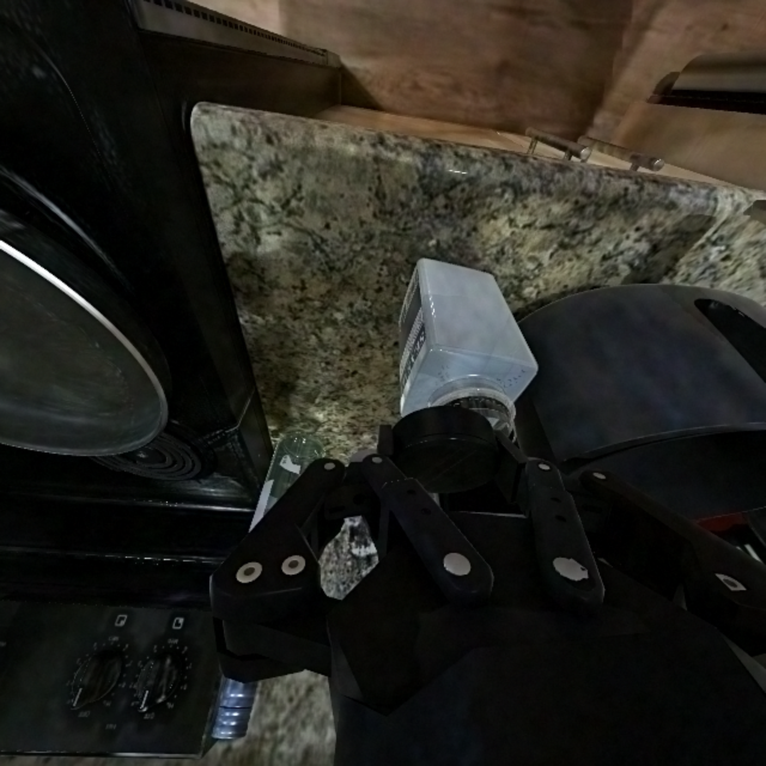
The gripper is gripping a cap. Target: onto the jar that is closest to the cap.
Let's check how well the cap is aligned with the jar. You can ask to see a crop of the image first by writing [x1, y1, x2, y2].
[270, 300, 520, 550]
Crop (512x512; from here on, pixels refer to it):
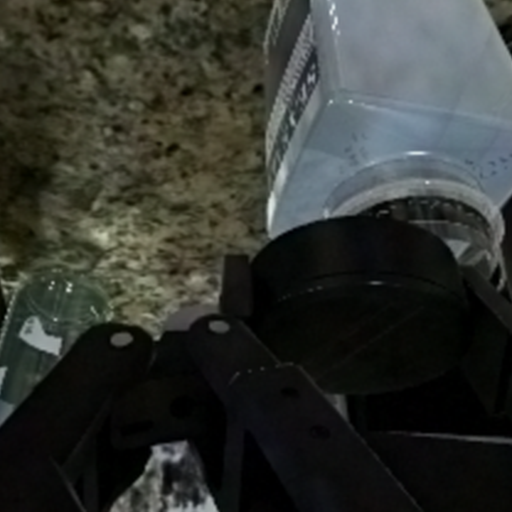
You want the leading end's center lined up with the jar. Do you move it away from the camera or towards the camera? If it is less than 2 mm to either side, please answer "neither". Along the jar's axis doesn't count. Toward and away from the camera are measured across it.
away
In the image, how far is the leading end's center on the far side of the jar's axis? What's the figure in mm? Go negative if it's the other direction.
-20.4
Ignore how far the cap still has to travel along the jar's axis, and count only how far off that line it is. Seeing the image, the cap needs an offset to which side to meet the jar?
The right
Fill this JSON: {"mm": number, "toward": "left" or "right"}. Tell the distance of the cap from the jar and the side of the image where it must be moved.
{"mm": 17.9, "toward": "right"}
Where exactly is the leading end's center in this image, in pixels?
(349, 280)
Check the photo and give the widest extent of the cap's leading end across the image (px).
212 px
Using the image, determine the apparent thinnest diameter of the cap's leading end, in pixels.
119 px
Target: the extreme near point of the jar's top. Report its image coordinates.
(412, 235)
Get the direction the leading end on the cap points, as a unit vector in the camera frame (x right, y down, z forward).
[0.03, -0.71, 0.70]
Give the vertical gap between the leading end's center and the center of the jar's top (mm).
8.7 mm
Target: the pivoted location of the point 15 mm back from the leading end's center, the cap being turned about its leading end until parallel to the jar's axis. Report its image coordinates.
(356, 331)
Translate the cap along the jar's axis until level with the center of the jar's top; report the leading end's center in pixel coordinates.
(346, 254)
